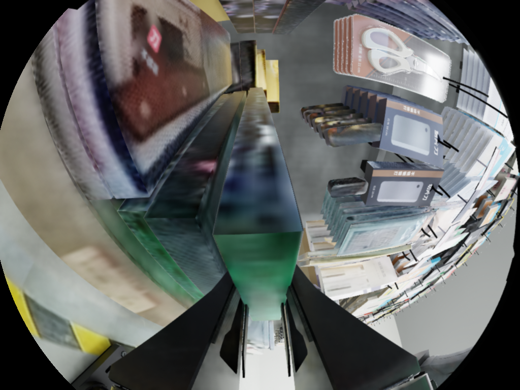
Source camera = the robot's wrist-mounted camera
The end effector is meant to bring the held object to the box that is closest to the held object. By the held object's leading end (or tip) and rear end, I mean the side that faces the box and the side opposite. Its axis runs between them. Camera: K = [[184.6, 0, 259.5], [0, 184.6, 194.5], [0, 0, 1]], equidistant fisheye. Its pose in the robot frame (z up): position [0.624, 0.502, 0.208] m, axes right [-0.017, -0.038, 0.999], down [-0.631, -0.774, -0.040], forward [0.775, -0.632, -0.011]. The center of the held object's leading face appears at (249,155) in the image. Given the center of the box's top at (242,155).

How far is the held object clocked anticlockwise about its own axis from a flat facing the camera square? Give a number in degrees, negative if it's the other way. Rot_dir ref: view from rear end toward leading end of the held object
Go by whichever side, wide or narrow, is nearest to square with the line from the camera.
26.4
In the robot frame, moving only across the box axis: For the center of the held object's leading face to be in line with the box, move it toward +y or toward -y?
-y
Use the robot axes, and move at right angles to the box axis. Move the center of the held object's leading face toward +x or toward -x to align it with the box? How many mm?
Can't tell exactly from this view: somewhere between 9 mm +x and 20 mm +x. A closer look or another angle would help.
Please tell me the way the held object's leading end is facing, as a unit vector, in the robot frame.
[0.00, -0.01, -1.00]
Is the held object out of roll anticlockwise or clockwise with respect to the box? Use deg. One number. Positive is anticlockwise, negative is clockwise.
-0.2
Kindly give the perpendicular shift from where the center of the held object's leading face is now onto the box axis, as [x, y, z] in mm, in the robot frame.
[12.4, -6.2, 0.0]
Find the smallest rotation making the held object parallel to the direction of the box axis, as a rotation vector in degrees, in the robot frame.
[1, 0, 0]
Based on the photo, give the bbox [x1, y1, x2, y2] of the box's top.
[197, 90, 249, 313]
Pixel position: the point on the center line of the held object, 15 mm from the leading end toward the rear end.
(263,154)
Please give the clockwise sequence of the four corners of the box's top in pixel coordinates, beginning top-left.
(246,90), (249,146), (241,313), (197,216)
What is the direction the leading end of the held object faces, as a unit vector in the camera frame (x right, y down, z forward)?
[-1.00, 0.05, 0.01]
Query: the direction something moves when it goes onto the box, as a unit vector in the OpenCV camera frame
[-1.00, 0.04, 0.01]
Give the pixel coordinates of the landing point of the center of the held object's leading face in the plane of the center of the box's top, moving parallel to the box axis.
(241,155)
